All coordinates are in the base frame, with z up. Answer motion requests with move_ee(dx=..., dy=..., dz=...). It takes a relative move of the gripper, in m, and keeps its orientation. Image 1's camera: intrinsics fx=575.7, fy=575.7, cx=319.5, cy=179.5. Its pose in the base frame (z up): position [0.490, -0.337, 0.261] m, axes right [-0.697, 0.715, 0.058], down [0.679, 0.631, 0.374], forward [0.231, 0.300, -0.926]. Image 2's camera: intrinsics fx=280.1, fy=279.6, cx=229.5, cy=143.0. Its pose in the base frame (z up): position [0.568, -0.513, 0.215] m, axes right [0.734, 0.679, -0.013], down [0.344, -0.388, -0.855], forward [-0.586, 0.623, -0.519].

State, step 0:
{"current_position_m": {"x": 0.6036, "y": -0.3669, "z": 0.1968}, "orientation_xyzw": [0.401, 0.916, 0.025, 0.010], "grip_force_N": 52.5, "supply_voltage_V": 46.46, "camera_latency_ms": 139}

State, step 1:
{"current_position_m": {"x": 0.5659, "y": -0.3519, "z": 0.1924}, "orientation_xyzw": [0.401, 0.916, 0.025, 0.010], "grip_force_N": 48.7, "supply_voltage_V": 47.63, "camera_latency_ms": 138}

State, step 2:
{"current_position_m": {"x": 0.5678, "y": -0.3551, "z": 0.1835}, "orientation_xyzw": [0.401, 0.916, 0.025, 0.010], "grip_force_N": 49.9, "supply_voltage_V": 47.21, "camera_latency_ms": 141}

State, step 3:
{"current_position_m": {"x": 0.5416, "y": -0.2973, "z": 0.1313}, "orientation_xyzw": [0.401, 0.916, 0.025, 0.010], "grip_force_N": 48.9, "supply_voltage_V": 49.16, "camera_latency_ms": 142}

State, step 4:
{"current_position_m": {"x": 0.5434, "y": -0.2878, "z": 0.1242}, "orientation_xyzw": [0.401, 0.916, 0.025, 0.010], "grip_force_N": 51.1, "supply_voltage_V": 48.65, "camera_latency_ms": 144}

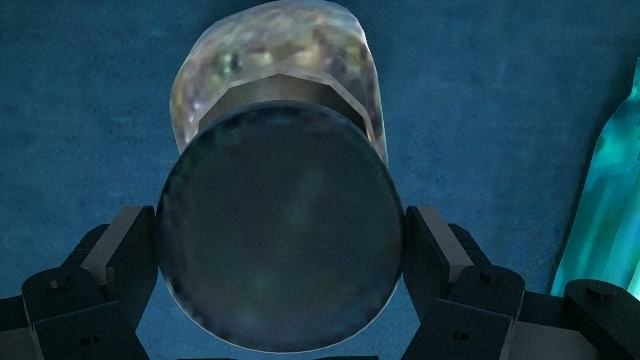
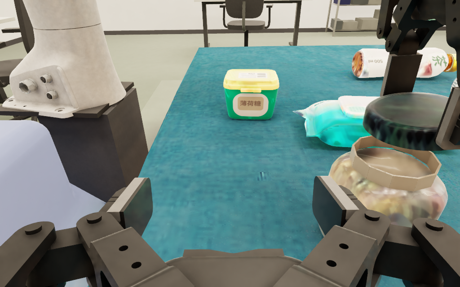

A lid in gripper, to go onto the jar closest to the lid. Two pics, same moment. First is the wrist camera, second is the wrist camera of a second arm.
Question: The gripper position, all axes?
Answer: {"x": 0.5434, "y": -0.2878, "z": 0.1242}
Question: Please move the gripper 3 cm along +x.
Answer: move_ee(dx=0.0300, dy=0.0000, dz=0.0000)
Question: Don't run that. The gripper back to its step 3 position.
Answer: move_ee(dx=-0.0018, dy=-0.0095, dz=0.0071)
